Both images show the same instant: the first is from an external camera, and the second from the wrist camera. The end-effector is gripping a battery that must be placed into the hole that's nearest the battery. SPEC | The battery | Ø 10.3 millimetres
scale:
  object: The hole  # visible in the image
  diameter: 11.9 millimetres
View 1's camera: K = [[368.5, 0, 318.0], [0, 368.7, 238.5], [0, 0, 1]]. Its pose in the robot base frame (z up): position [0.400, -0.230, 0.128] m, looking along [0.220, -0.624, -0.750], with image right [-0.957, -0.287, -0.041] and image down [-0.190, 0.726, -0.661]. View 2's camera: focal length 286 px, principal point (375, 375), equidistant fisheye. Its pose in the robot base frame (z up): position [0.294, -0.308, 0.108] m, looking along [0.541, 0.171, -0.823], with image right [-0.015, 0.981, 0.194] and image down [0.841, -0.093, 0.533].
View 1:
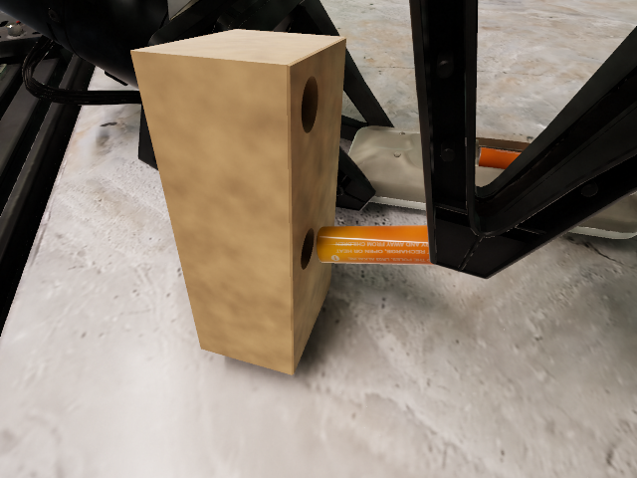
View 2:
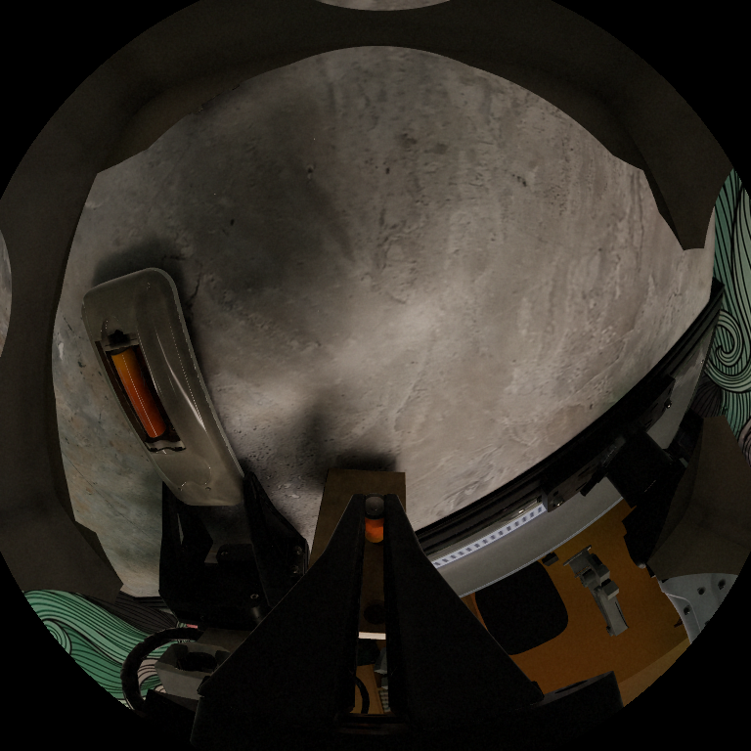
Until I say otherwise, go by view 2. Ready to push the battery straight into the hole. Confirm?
Not yet. Tilt the battery's tail end 13 degrees further from the camera, pivoting on its leading end. Move the battery 3 mm to the right. Then push it straight in.
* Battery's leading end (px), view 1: (320, 244)
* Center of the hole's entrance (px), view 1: (307, 248)
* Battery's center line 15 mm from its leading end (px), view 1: (372, 244)
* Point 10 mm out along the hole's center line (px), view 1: (342, 255)
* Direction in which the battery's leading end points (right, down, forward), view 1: [-0.94, 0.00, 0.34]
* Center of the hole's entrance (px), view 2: (380, 535)
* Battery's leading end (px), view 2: (375, 532)
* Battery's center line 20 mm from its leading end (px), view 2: (374, 522)
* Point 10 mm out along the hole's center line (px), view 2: (381, 526)
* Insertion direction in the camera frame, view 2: [-0.01, 0.84, 0.54]
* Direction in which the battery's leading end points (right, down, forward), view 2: [0.00, 0.70, 0.71]
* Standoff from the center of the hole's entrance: 3 mm
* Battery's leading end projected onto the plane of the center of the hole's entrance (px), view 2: (375, 535)
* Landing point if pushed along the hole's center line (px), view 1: (310, 242)
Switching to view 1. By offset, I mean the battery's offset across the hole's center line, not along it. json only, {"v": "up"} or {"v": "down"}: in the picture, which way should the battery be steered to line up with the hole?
{"v": "down"}
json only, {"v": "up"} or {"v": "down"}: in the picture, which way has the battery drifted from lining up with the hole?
{"v": "up"}
